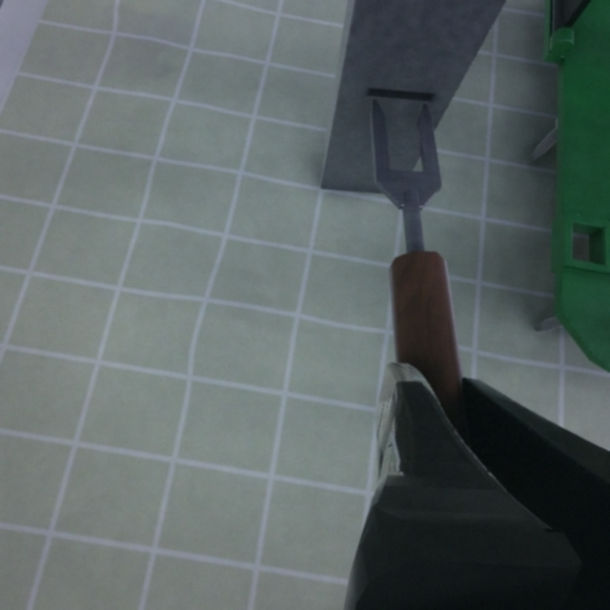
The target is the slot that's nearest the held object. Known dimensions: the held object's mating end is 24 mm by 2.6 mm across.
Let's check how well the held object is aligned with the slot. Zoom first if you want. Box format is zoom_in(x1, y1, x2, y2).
zoom_in(230, 70, 560, 400)
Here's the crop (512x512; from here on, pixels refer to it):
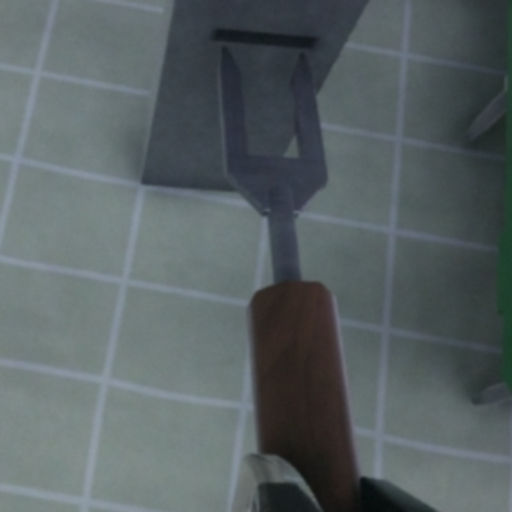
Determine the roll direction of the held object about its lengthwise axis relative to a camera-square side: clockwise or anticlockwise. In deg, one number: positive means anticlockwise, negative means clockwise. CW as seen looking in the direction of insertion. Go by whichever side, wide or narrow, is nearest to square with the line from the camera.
-21.3
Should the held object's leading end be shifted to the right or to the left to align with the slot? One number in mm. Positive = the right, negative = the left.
0.4
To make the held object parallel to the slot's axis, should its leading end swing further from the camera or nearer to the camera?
Nearer
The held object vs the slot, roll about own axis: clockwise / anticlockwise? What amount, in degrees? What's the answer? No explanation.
Clockwise, 1.2 deg
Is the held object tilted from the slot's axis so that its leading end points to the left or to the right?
Left
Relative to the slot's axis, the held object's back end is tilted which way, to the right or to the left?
Right
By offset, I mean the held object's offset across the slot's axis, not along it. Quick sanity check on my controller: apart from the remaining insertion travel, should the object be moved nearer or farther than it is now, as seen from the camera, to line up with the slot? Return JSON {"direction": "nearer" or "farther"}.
{"direction": "nearer"}
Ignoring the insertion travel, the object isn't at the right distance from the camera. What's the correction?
Bring it closer to the camera.
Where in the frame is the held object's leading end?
[262, 53]
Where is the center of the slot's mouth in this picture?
[264, 38]
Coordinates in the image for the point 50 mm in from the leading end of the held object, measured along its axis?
[280, 211]
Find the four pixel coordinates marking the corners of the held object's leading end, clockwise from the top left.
[221, 45], [306, 52], [303, 60], [218, 53]
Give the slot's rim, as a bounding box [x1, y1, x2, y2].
[213, 28, 316, 48]
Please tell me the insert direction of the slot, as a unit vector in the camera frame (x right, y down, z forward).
[0.05, -0.97, 0.25]
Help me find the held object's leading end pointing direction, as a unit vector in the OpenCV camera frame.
[0.01, -0.91, 0.42]
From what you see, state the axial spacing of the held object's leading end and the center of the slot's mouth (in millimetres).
2.7 mm
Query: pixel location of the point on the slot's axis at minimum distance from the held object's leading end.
[264, 47]
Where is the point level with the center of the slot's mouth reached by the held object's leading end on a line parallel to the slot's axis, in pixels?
[262, 44]
